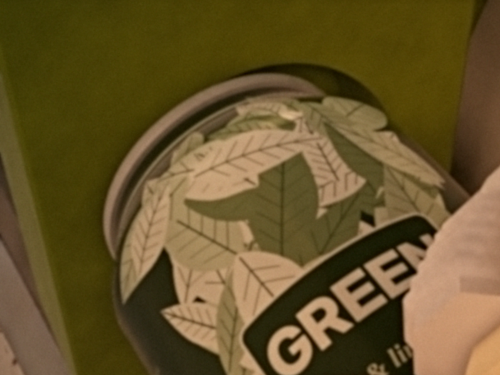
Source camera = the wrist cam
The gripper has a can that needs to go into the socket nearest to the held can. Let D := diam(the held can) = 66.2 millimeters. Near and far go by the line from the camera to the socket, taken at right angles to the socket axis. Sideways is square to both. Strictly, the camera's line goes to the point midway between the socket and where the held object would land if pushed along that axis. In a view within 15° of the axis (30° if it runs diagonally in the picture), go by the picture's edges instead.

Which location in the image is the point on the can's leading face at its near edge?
x=165, y=110

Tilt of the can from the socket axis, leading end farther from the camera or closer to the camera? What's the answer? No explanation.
closer

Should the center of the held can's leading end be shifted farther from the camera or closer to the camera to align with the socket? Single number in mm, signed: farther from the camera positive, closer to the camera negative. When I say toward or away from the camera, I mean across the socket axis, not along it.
20.5

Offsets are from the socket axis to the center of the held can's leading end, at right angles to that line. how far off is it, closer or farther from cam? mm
closer, 20.5 mm

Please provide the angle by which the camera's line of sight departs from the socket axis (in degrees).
42°

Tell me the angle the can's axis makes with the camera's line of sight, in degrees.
51°

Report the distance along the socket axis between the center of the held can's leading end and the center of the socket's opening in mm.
10.4 mm

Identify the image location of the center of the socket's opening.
x=271, y=204

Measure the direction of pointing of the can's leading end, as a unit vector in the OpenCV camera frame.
[-0.57, -0.68, 0.47]

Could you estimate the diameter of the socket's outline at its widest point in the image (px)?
301 px

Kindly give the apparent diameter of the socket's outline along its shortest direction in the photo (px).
228 px

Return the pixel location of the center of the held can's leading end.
x=229, y=186

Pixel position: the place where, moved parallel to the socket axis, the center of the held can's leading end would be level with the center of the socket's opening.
x=210, y=161

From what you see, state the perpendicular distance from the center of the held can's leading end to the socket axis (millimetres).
21.0 mm
